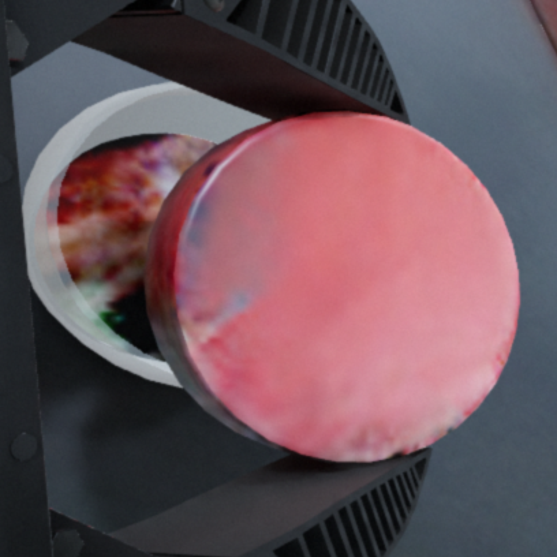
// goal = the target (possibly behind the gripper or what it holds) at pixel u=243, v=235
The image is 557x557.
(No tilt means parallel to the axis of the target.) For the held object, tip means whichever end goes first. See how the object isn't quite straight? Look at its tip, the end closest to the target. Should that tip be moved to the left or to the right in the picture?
Right

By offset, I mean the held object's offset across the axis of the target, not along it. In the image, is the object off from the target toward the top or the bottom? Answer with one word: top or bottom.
bottom

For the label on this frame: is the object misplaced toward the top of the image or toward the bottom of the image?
Bottom

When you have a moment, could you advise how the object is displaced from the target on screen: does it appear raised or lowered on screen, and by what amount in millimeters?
Lowered, 11.4 mm

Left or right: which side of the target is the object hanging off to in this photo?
right

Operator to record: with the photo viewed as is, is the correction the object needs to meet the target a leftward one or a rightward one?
Leftward
